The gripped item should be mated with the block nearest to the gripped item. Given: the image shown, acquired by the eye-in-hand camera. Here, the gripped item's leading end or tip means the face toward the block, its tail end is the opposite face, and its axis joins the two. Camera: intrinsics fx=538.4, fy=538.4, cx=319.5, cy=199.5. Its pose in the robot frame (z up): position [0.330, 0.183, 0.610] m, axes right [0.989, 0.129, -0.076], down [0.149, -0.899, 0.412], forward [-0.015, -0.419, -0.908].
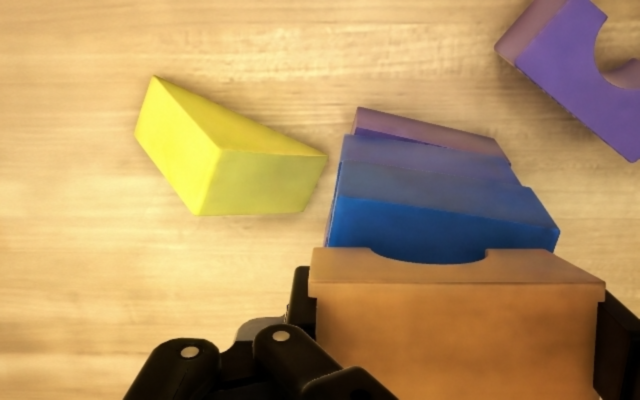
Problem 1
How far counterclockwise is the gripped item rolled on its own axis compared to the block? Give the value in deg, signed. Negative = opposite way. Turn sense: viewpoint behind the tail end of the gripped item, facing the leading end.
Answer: 8
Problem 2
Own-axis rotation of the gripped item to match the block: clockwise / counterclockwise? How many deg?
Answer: Clockwise, 8°
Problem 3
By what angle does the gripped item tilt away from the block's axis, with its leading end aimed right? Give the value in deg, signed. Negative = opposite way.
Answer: -7
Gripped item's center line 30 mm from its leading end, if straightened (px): [438, 366]
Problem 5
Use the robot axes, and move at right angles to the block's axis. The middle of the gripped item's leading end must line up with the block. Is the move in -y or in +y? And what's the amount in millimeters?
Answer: -y, 11.2 mm
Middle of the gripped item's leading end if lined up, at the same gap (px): [429, 331]
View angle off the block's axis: 35°
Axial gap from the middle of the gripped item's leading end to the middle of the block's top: 16.6 mm
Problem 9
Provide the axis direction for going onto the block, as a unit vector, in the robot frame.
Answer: [0.00, 0.00, -1.00]
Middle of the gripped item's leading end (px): [427, 302]
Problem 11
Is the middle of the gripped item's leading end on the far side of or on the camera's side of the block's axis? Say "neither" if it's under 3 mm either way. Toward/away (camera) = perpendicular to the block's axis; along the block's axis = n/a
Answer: Camera's side
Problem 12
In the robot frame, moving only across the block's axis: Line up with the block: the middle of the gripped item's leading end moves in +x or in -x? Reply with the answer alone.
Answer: +x
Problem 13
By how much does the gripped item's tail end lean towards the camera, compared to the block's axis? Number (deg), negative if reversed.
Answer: 15
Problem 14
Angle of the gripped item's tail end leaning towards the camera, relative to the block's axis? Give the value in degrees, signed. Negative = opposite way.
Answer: 15
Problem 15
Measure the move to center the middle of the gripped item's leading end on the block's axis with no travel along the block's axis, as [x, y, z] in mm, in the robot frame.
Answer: [3.3, -11.2, 0.0]
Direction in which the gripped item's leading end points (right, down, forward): [0.01, -0.14, 0.99]
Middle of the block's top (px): [424, 302]
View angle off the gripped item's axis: 22°
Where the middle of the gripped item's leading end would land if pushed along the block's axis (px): [422, 275]
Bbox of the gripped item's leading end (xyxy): [312, 246, 545, 357]
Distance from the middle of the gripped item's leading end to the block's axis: 11.7 mm
